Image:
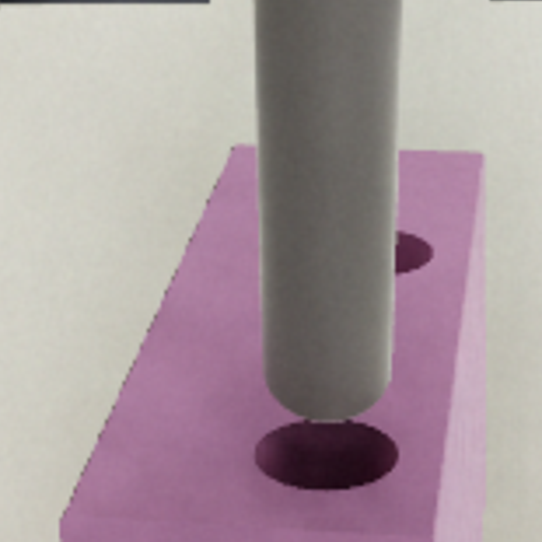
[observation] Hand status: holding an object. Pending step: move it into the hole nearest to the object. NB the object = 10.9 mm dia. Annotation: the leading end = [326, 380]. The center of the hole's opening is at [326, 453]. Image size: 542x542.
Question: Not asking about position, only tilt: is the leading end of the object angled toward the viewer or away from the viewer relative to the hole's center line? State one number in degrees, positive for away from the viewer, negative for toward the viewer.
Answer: 24
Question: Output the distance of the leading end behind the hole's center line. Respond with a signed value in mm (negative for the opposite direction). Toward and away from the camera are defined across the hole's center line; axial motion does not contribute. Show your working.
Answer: Leading end at [326, 380], hole at [326, 453]
Gap along the axis ≈ 6.6 mm
Pushed straight in, it lands at [328, 449]
Its miss has a component of 3.7 px away from the viewer
Scale that way ≈ 5.75 px/mm
Offset = 3.7 / 5.75 = 0.6 mm
Answer: 0.6
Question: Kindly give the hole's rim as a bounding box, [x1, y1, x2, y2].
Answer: [253, 418, 399, 490]
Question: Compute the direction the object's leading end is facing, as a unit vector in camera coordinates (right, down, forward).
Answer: [0.03, 0.80, 0.61]
